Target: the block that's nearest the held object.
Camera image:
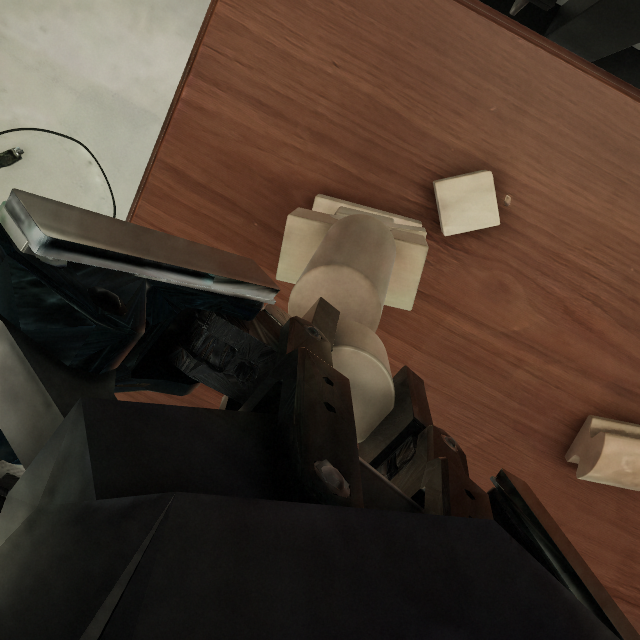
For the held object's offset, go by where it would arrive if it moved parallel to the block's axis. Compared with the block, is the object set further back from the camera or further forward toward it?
Further back

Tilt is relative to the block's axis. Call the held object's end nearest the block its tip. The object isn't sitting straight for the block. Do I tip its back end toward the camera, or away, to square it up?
Away

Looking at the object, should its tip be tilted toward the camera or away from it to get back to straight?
toward

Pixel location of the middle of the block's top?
(334, 310)

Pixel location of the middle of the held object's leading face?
(342, 362)

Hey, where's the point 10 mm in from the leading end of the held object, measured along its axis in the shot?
(342, 373)

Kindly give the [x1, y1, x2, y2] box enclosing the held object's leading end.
[297, 319, 387, 404]

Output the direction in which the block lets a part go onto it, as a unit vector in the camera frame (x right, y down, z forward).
[0.11, -0.29, 0.95]

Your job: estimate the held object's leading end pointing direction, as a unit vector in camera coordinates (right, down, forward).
[0.05, -0.23, 0.97]

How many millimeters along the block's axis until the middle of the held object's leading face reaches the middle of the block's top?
13.8 mm

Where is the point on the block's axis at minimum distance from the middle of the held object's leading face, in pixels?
(330, 323)

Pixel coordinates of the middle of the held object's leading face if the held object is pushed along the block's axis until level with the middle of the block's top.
(345, 348)

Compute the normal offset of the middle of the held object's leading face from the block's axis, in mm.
13.7
